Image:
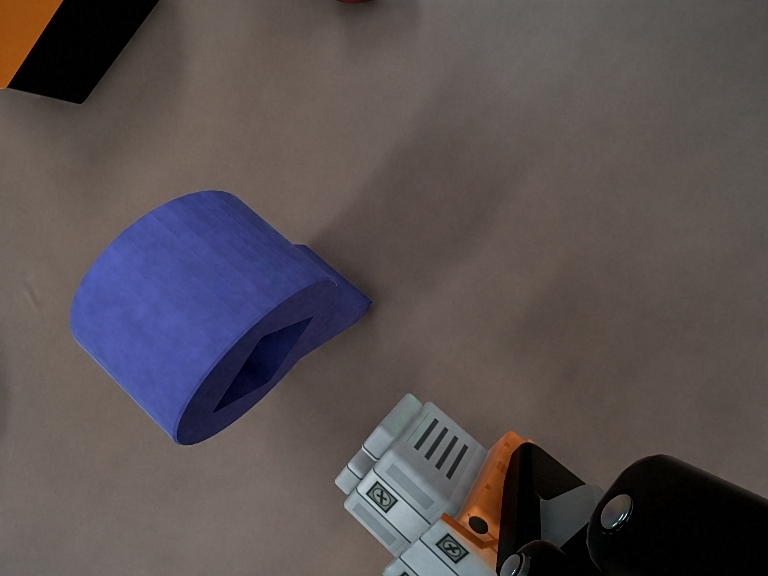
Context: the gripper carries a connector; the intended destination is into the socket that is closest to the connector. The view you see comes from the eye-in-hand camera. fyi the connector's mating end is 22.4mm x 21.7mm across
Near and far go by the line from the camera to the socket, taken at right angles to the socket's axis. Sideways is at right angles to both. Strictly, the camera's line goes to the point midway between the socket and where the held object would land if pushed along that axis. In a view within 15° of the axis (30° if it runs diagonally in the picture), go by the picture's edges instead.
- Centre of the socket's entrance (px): (265,362)
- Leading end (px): (371,436)
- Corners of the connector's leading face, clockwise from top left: (409,390), (366,444), (332,483), (377,425)
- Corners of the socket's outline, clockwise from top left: (261,336), (314,315), (269,381), (211,414)
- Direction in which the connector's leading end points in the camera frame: [-0.75, -0.63, 0.20]

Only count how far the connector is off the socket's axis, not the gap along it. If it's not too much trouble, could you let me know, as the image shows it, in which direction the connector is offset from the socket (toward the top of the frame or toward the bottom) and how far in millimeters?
Toward the top of the frame, 3.8 mm

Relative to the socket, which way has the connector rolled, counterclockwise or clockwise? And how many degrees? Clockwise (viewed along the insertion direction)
12° counterclockwise

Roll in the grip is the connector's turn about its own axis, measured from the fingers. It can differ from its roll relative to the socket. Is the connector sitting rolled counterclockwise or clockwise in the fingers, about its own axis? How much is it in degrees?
12° counterclockwise

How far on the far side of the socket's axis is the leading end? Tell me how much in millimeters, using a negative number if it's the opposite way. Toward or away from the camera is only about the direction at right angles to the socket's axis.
+3.0

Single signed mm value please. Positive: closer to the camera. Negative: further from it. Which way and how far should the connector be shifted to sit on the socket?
3.0

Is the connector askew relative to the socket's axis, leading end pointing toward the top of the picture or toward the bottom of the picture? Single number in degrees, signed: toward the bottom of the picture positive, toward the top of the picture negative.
0

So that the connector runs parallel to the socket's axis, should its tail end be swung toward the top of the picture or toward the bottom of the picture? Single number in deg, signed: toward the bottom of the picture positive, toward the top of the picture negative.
0
